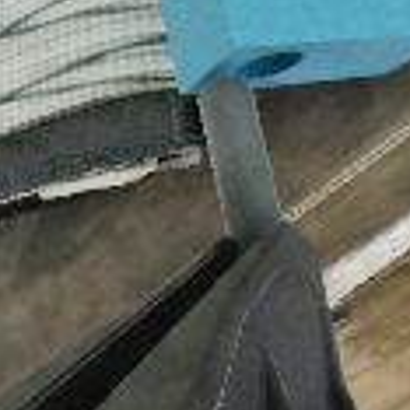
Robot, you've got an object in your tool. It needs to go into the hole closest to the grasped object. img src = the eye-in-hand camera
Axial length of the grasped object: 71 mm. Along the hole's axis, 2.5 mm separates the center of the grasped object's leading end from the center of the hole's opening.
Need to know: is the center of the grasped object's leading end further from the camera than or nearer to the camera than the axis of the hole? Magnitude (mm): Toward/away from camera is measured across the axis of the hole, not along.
Can't tell exactly from this view: somewhere between 11.0 mm nearer and 0.0 mm. A closer look or another angle would help.
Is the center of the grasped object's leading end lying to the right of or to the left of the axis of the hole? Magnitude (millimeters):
Left, 9.4 mm
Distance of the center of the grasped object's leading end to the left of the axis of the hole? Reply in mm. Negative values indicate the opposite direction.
9.4
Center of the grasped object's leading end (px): (222,84)
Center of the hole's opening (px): (266,66)
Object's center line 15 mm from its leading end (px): (239,158)
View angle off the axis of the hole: 74.8°
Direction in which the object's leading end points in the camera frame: [-0.23, -0.96, 0.14]
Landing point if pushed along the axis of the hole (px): (219,72)
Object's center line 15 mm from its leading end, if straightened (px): (240,158)
